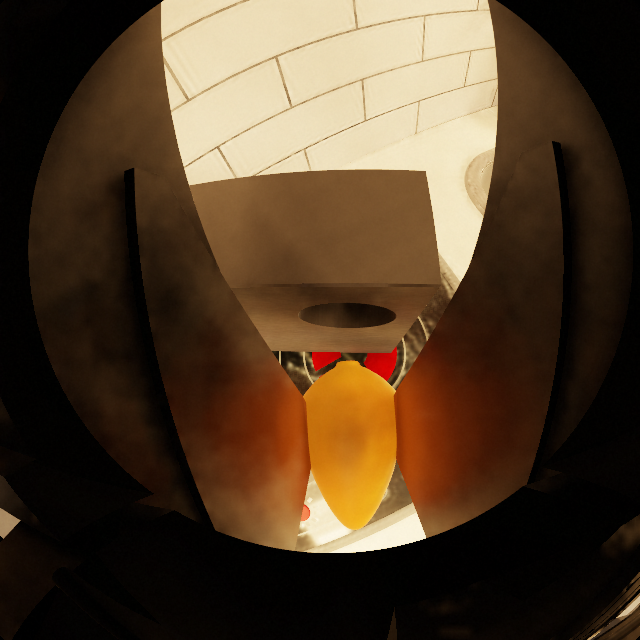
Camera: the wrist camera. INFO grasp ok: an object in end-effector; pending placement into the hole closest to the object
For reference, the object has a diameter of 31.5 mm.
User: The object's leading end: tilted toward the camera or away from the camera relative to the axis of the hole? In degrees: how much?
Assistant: 0°
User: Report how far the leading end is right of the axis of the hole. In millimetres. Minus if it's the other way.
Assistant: 0.3
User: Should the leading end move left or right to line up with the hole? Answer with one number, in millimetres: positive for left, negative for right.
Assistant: 0.3
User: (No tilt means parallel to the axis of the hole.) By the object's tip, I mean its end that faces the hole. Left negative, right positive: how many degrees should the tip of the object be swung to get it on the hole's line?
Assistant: 5°
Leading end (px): [347, 361]
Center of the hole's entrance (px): [347, 317]
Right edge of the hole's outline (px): [395, 318]
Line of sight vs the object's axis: 83°
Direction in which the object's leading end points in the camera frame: [-0.05, -0.97, 0.25]
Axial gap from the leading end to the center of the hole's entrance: 14.2 mm
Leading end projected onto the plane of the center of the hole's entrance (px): [348, 318]
